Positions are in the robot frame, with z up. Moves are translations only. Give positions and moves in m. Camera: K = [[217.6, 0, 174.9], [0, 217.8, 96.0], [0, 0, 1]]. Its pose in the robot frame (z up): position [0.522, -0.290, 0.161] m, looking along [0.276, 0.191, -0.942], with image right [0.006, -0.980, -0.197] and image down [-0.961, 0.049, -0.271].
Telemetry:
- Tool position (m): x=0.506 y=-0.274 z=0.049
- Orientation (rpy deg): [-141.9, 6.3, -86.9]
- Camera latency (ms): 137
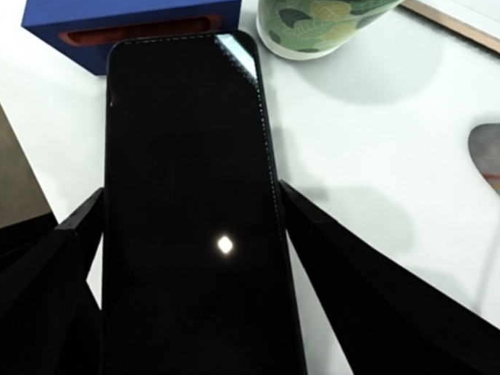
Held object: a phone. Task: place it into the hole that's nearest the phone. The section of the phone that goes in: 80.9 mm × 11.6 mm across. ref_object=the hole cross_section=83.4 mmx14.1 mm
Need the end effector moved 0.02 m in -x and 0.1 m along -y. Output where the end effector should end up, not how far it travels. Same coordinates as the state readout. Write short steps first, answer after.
Now at x=0.506 y=-0.274 z=0.049
Move by x=-0.020 y=-0.100 z=0.000
x: 0.506 - 0.020 = 0.486
y: -0.274 - 0.100 = -0.374
z: 0.049 + 0.000 = 0.049
=> x=0.486 y=-0.374 z=0.049
